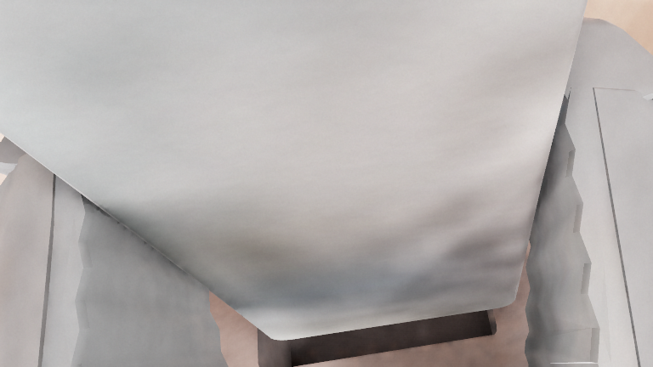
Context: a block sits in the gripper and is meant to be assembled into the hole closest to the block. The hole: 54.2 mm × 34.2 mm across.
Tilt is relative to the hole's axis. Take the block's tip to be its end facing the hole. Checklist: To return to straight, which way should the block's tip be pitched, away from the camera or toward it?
The tip should be pitched 7.3° toward the camera.

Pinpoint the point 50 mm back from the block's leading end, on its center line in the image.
(345, 154)

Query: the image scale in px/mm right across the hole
4.3

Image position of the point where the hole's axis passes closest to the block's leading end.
(361, 272)

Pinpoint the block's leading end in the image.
(381, 254)

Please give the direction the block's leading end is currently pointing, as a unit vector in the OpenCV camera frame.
[0.19, 0.42, 0.89]

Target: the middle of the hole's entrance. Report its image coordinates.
(366, 282)

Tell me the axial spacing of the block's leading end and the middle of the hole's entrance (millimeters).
5.8 mm

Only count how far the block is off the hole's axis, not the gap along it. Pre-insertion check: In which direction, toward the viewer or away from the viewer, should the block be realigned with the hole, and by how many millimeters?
Toward the viewer, 2.3 mm

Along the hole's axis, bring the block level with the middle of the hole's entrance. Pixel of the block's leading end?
(385, 264)
